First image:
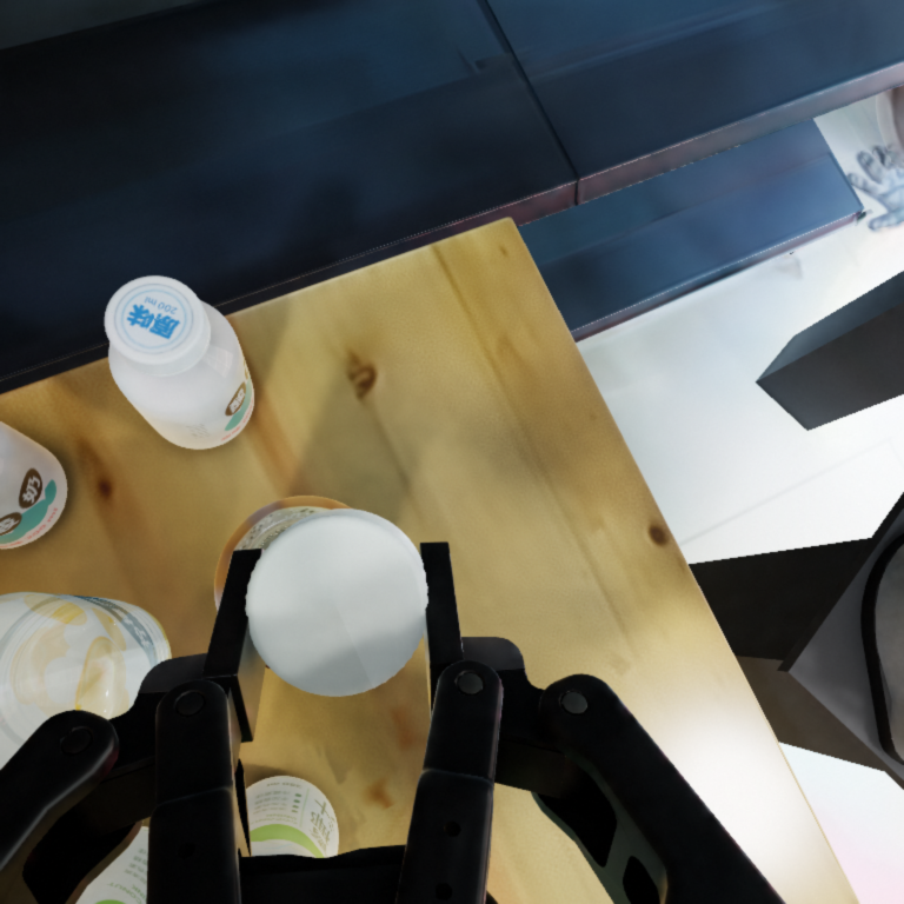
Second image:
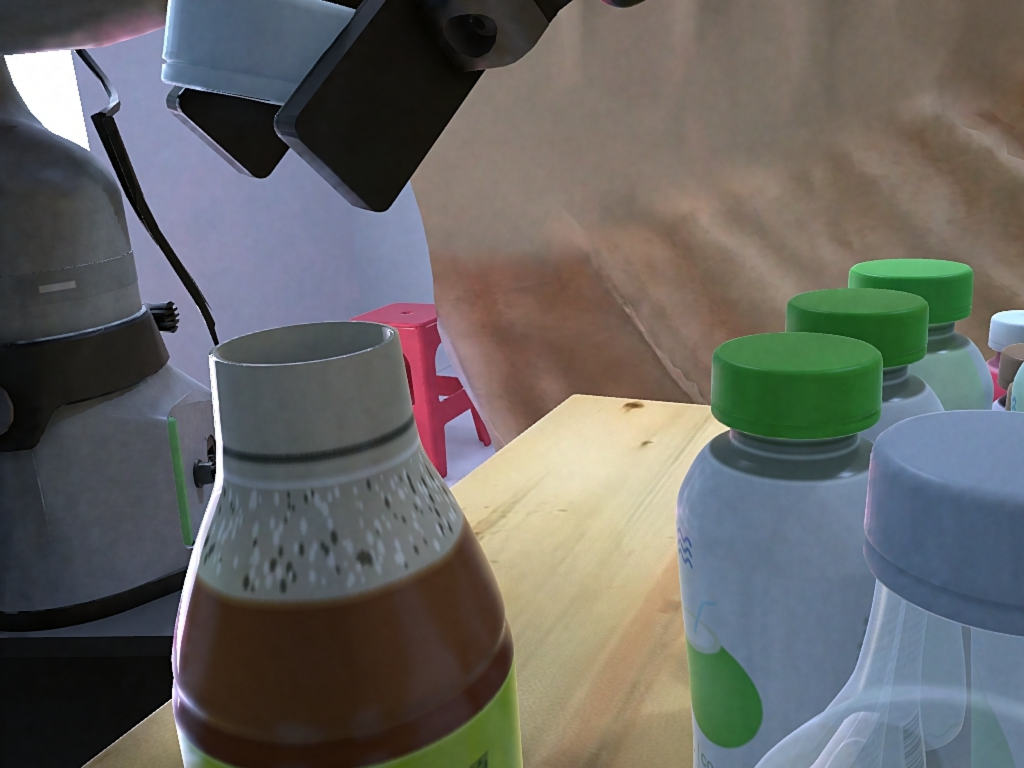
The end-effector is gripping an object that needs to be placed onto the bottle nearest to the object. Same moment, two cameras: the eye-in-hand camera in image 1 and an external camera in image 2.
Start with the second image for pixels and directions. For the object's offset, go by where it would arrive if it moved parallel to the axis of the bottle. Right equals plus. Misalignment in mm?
1.2 mm
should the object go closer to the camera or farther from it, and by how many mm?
closer to the camera, 13.2 mm
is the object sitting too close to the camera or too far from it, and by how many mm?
too far from the camera, 13.2 mm
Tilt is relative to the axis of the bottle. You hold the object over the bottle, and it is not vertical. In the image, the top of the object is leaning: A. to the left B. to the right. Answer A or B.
B
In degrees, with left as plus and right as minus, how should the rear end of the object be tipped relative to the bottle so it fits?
+14°
